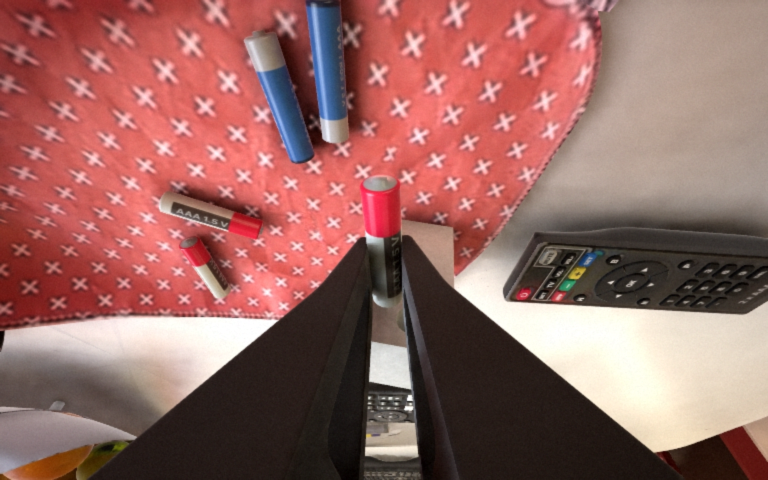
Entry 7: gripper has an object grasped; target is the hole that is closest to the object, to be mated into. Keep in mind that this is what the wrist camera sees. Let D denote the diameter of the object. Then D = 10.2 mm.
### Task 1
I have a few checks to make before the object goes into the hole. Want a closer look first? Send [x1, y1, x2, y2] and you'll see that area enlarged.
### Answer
[300, 200, 460, 360]
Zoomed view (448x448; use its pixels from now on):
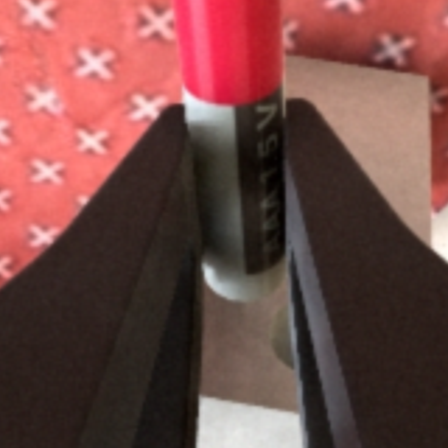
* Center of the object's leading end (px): [246, 270]
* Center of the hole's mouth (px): [312, 336]
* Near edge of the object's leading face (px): [237, 304]
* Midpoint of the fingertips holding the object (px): [240, 145]
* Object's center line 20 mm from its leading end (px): [237, 146]
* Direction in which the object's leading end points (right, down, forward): [0.05, 0.78, 0.63]
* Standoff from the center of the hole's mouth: 12.1 mm
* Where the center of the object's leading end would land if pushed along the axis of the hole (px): [238, 325]
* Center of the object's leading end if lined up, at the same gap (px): [325, 282]

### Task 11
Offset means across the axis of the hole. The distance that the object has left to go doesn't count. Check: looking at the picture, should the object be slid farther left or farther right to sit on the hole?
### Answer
Farther right

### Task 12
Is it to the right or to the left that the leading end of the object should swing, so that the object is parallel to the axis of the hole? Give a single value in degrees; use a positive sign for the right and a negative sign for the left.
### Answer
-8.4

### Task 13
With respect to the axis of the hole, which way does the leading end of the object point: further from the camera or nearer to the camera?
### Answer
Nearer

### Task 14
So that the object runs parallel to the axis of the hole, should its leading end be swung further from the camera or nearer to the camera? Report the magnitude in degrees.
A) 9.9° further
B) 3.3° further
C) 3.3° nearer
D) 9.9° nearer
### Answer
B
